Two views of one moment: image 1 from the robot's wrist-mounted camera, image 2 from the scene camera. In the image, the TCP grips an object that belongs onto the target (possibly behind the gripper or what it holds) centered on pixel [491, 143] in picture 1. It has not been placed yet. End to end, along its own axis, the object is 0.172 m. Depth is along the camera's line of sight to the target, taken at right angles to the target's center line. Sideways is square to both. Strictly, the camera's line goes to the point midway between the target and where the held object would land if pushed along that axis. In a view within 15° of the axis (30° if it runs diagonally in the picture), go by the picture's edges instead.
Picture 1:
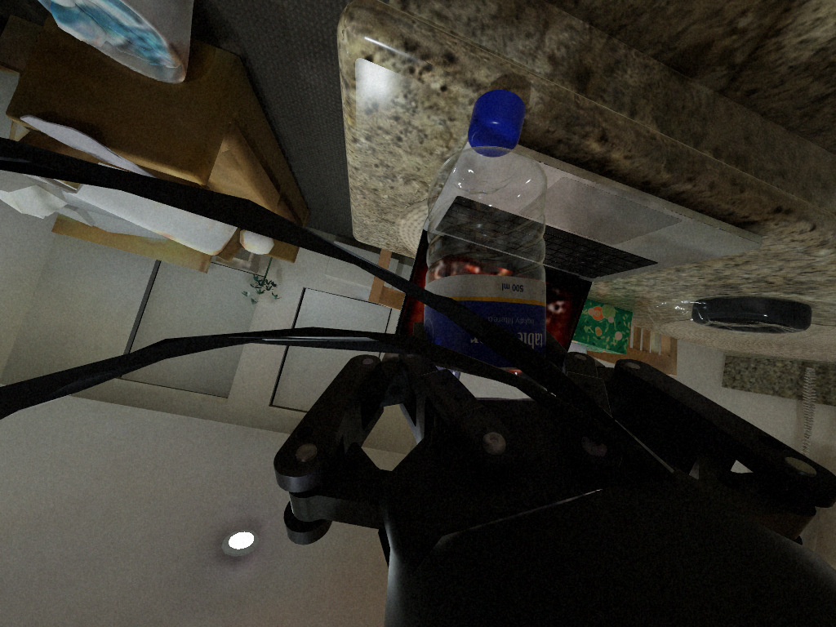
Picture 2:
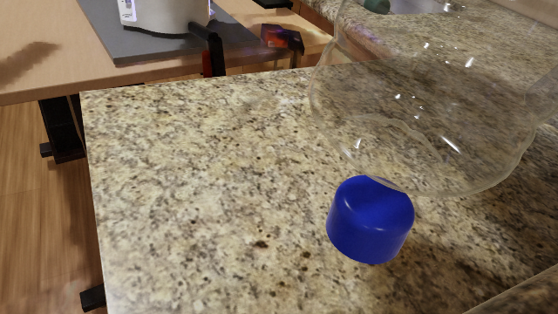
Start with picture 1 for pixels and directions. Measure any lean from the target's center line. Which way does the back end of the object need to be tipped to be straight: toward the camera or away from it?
The back end needs to be tipped toward the camera.
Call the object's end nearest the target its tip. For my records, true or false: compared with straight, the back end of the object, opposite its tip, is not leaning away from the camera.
False
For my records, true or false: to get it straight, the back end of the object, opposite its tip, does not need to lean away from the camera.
True
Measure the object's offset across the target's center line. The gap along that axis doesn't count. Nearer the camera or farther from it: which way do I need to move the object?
Farther from it.
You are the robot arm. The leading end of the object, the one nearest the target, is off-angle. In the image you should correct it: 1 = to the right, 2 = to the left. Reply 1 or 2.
1
